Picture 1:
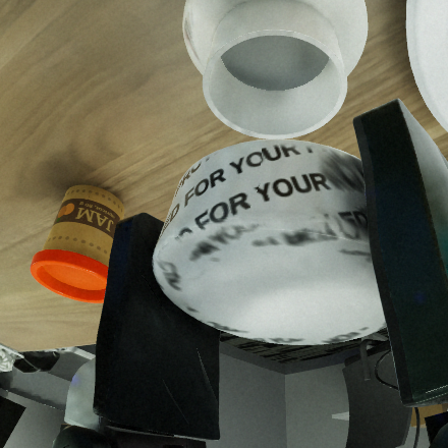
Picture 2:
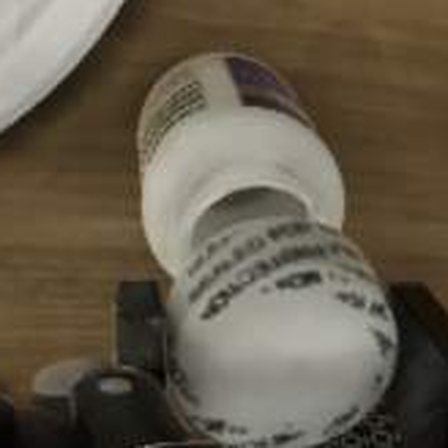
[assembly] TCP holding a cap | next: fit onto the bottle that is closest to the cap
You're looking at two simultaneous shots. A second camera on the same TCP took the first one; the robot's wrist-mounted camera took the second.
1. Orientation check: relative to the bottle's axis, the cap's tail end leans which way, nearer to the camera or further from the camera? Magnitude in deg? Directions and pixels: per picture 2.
7 deg further
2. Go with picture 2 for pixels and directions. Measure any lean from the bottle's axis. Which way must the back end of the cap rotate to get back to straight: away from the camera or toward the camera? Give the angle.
Toward the camera, 7°
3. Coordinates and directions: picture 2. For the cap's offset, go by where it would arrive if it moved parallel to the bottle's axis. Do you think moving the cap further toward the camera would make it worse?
Yes
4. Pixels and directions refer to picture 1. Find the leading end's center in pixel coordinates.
(290, 214)
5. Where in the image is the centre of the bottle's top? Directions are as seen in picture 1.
(275, 90)
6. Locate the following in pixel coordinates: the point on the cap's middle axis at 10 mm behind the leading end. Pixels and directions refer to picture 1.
(286, 263)
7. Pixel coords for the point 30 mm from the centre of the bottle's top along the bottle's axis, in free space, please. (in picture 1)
(275, 209)
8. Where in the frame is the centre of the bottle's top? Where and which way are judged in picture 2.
(256, 250)
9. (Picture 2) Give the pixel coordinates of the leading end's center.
(273, 306)
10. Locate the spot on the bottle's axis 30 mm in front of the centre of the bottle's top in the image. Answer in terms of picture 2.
(277, 321)
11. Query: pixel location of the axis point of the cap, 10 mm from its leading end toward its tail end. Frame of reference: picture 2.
(282, 341)
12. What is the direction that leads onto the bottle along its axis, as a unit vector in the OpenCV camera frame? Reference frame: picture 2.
[0.02, -0.43, 0.90]
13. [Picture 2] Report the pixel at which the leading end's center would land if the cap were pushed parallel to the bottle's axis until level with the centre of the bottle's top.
(252, 236)
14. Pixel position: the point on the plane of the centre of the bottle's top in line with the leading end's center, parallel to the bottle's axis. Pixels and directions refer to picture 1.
(287, 96)
